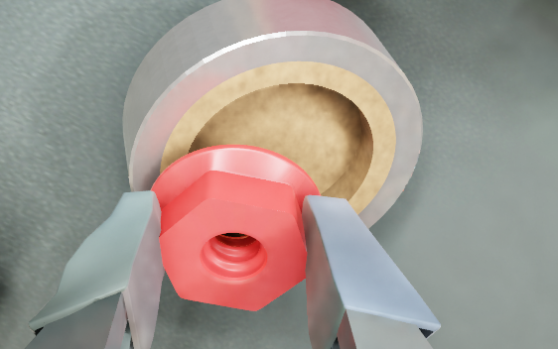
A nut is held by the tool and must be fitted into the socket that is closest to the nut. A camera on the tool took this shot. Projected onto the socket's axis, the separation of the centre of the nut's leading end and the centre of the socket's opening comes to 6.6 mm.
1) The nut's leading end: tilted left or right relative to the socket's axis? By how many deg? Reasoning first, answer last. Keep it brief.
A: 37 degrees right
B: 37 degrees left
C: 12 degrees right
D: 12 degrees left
Leading end at (234, 213)
10 mm back along its center line: (233, 248)
If it were straight, that would be at (245, 247)
The difference has a component of 10.7 px left
At about 5.19 px/mm, that's 10.7 / 5.19 = 2.1 mm
Its back end leans asin(2.1 / 10) = 12° that way, so its leading end points right
Answer: C

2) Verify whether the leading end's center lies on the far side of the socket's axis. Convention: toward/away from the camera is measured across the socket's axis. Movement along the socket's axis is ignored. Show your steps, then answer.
Leading end at (234, 213), socket at (280, 166)
Gap along the axis ≈ 6.6 mm
Pushed straight in, it lands at (228, 192)
Its miss has a component of 8.4 px to the far side
Scale that way ≈ 3.58 px/mm
Offset = 8.4 / 3.58 = 2.3 mm
Answer: yes

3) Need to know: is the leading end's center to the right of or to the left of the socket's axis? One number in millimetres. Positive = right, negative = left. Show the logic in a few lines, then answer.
Leading end at (234, 213), socket at (280, 166)
Gap along the axis ≈ 6.6 mm
Pushed straight in, it lands at (228, 192)
Its miss has a component of 57.3 px left
Scale that way ≈ 4.77 px/mm
Offset = 57.3 / 4.77 = 12.0 mm
Answer: -12.0

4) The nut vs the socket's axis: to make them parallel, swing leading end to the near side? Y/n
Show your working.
Leading end at (234, 213)
10 mm back along its center line: (233, 248)
If it were straight, that would be at (245, 247)
The difference has a component of 2.2 px to the near side
At about 3.65 px/mm, that's 2.2 / 3.65 = 0.6 mm
Its back end leans asin(0.6 / 10) = 3° that way, so its leading end points to the far side
Answer: yes

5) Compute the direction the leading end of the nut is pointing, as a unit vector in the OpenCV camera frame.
[0.04, -0.58, 0.81]
